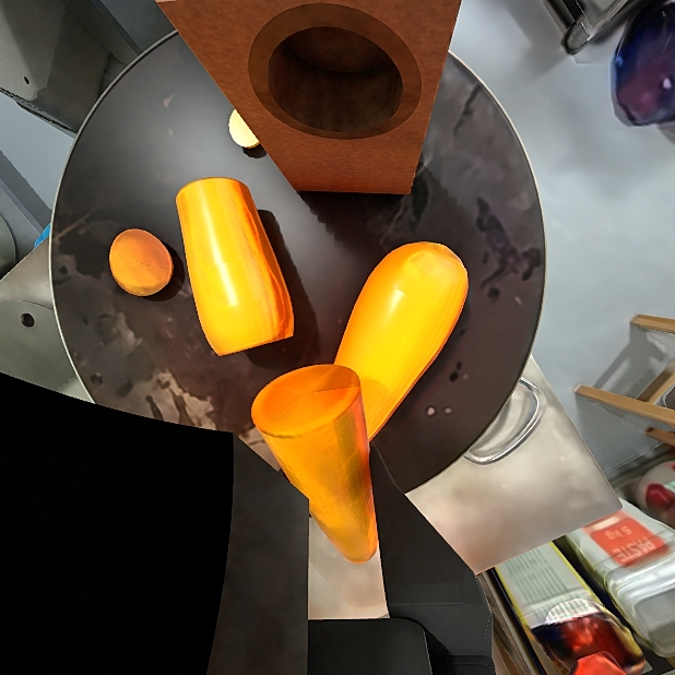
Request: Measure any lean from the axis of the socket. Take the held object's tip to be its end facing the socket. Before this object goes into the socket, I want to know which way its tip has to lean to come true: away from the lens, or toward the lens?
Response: Away from the lens
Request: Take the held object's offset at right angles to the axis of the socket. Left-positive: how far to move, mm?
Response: -1 mm
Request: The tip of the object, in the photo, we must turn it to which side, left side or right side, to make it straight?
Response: right
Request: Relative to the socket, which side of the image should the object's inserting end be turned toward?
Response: Right
